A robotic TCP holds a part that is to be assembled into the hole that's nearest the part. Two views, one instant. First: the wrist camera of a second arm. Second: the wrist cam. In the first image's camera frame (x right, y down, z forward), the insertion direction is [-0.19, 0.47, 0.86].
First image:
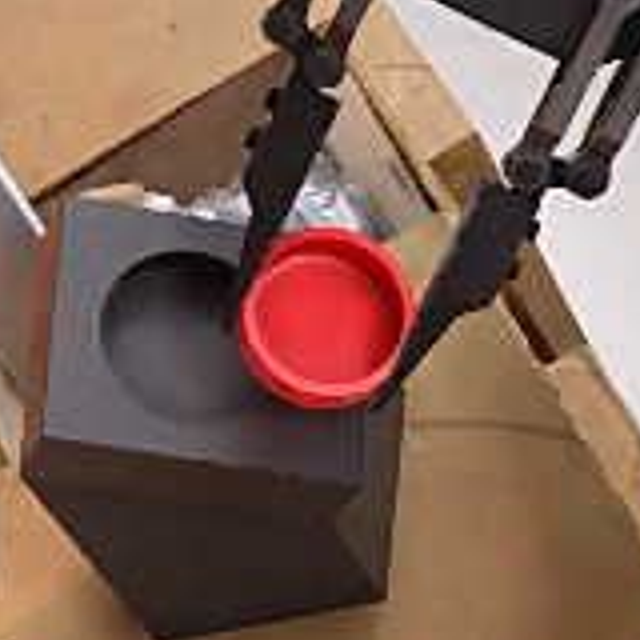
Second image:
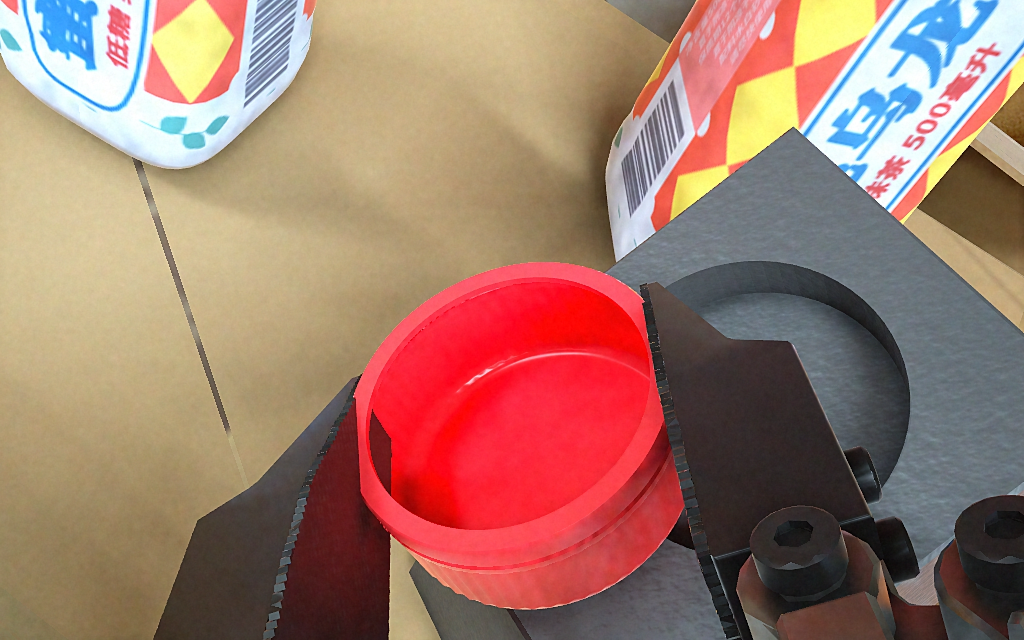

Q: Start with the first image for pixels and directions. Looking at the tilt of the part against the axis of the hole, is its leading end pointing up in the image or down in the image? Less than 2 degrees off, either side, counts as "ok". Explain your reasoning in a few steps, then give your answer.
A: Leading end at (318, 328)
10 mm back along its center line: (324, 318)
If it were straight, that would be at (330, 312)
The difference has a component of 6.1 px down in the image
At about 4.05 px/mm, that's 6.1 / 4.05 = 1.5 mm
Its back end leans asin(1.5 / 10) = 9° that way, so its leading end points up in the image
So: up
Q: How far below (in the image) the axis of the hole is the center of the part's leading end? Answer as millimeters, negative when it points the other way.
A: 3.4
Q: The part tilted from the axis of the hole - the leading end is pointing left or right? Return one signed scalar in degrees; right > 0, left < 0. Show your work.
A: Leading end at (318, 328)
10 mm back along its center line: (324, 318)
If it were straight, that would be at (330, 312)
The difference has a component of 5.8 px left
At about 4.19 px/mm, that's 5.8 / 4.19 = 1.4 mm
Its back end leans asin(1.4 / 10) = 8° that way, so its leading end points right
So: 8
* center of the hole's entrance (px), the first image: (190, 335)
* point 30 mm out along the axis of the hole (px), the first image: (220, 288)
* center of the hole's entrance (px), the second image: (742, 400)
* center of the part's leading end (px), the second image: (547, 470)
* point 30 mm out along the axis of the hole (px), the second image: (701, 308)
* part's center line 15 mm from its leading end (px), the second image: (510, 406)
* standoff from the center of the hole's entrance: 18.5 mm
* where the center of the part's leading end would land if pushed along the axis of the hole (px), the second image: (588, 510)
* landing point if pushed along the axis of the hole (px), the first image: (297, 356)
